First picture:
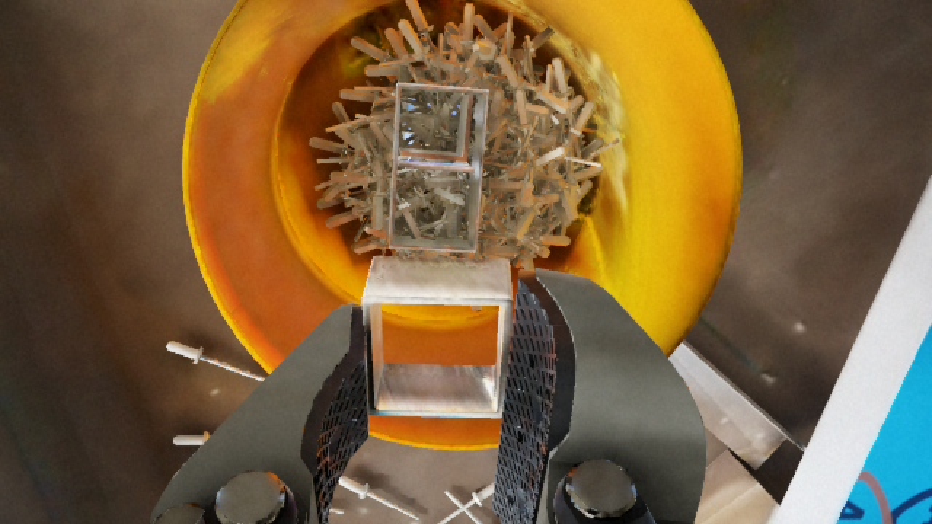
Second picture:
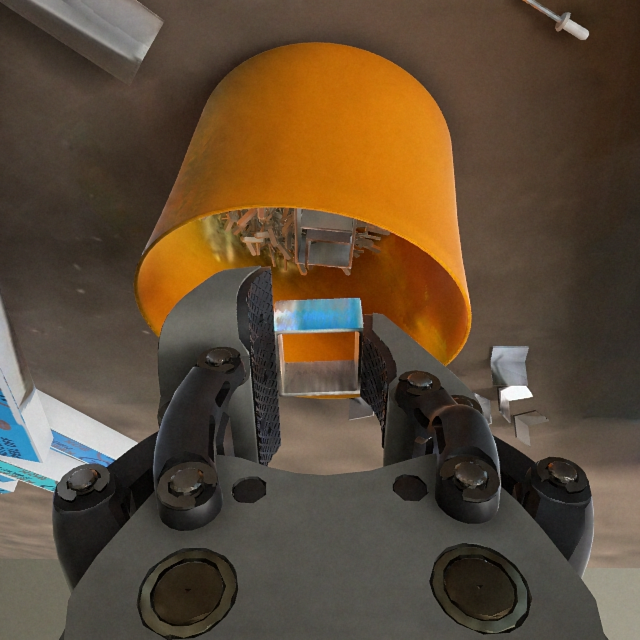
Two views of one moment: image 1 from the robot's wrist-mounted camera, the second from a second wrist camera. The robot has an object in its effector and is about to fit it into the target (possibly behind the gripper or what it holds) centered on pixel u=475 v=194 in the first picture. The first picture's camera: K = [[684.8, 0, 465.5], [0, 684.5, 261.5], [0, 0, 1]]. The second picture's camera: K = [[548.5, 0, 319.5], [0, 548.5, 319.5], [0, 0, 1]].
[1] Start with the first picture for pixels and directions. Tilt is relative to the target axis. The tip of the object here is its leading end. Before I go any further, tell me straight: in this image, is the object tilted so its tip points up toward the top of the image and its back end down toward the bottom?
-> Yes
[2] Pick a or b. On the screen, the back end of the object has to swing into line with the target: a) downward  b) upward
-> b
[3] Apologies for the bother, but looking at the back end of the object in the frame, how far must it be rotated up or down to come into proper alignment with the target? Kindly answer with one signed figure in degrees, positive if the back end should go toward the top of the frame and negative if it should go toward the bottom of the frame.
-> +17.0°
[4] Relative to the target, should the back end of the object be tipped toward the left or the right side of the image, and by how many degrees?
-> Toward the right side, 7.0 degrees
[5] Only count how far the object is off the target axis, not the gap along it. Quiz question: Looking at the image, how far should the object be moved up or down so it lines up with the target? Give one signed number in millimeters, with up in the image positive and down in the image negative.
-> +21.4 mm
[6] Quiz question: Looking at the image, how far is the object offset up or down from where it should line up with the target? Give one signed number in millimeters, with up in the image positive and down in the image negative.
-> -21.4 mm
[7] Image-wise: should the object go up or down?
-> Up
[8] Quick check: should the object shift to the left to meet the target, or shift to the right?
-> It should shift to the right.
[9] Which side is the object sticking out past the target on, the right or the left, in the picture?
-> left
